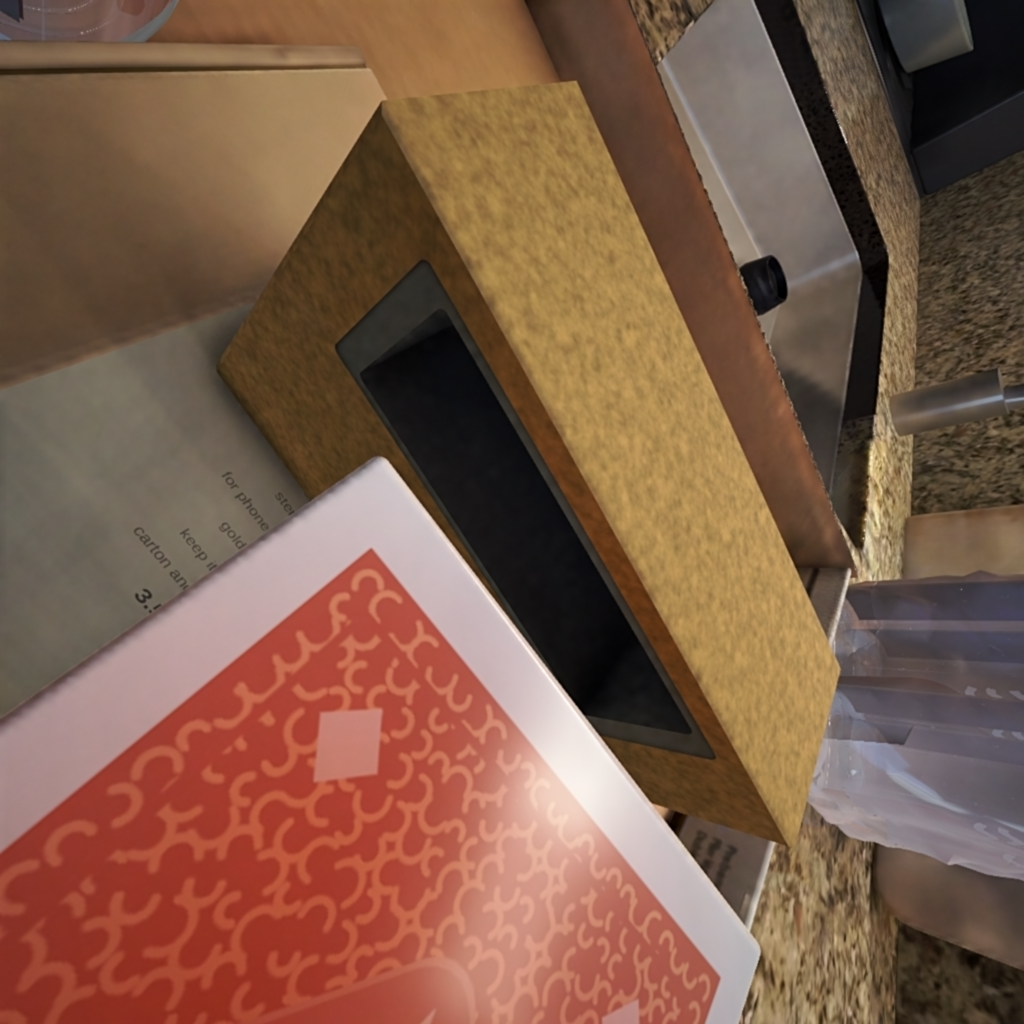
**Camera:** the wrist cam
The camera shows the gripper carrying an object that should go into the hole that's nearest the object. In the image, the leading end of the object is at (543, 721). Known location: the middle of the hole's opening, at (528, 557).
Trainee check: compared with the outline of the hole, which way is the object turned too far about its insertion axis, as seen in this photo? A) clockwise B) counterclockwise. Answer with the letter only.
B
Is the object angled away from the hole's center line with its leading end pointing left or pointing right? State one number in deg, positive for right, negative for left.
1
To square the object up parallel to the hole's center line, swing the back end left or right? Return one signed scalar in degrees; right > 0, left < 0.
1
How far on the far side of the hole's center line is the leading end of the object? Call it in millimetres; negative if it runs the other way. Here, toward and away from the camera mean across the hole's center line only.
-8
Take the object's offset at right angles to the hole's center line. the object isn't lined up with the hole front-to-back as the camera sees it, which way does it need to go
back, away from the camera
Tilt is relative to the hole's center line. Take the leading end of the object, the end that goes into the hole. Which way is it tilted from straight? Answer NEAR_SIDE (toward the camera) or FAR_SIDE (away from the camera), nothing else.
NEAR_SIDE
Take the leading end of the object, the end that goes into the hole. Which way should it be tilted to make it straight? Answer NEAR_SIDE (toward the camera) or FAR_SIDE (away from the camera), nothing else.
FAR_SIDE
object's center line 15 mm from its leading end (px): (451, 852)
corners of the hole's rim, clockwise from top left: (357, 374), (444, 303), (694, 735), (580, 714)
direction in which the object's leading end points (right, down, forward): [0.60, -0.58, 0.55]
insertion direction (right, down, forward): [0.57, -0.55, 0.61]
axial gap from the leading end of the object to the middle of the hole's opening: 21 mm
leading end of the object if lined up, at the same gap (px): (433, 660)
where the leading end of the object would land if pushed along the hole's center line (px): (629, 593)
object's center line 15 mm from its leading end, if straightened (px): (455, 853)
